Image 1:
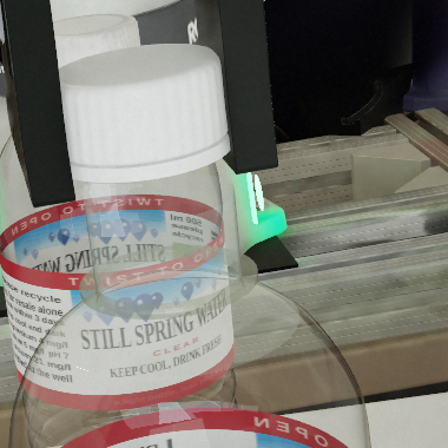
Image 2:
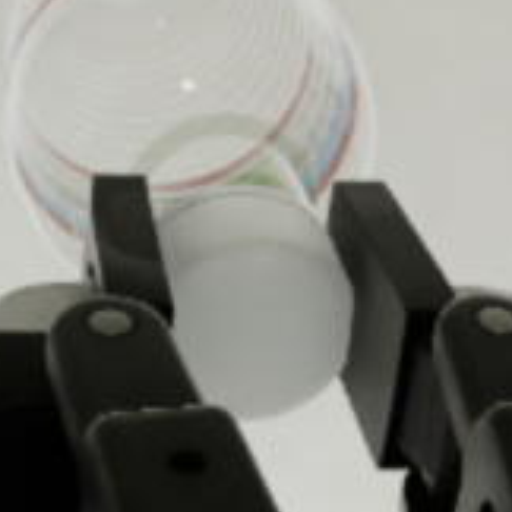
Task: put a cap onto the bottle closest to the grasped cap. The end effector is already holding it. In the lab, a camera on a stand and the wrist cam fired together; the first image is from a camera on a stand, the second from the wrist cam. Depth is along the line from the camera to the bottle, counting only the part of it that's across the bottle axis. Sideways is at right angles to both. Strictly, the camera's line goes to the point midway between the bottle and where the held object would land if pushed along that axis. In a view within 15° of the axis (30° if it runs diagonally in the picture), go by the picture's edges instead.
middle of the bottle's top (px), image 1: [167, 275]
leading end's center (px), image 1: [143, 153]
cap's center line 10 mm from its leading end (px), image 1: [136, 93]
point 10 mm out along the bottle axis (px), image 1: [161, 218]
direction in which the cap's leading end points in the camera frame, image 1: [0.15, 0.91, 0.37]
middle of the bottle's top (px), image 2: [220, 210]
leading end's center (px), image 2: [231, 280]
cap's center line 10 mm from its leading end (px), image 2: [243, 317]
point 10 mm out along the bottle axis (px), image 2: [231, 240]
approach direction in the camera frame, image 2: [-0.02, -0.32, 0.95]
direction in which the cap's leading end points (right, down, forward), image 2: [-0.01, -0.33, 0.95]
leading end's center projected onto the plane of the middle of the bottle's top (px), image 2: [208, 213]
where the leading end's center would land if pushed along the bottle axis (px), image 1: [156, 277]

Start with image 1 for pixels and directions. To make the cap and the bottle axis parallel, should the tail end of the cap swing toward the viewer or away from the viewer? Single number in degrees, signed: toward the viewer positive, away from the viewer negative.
-0.3

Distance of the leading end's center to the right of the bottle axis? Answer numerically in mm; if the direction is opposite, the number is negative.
-2

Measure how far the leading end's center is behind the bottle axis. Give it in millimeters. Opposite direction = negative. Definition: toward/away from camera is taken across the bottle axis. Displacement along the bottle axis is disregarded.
-1
